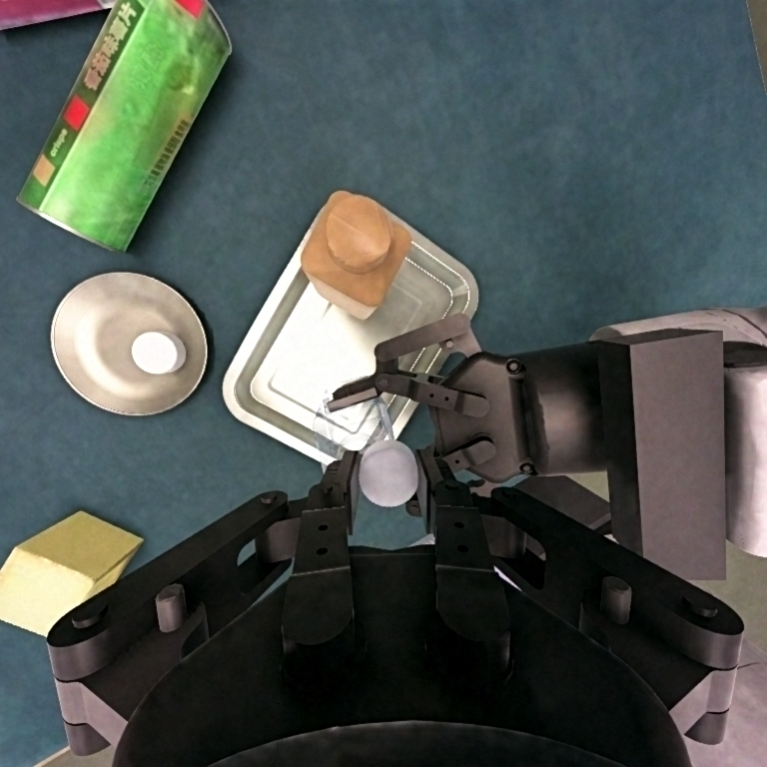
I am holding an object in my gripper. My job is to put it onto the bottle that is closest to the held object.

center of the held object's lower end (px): (388, 466)
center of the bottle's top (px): (357, 450)
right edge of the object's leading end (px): (416, 461)
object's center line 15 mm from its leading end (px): (389, 478)
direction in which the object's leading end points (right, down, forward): [0.00, -0.09, 1.00]
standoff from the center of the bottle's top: 23 mm
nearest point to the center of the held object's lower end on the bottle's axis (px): (359, 466)
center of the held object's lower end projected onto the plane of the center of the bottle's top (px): (383, 450)
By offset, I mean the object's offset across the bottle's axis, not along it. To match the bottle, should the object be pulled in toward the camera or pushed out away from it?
Pulled in
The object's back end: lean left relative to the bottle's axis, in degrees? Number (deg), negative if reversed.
5.9
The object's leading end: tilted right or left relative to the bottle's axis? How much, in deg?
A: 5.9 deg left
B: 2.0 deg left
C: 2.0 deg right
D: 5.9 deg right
D
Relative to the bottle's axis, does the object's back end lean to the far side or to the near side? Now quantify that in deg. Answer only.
near side, 4.4 deg
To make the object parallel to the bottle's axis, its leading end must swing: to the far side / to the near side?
near side
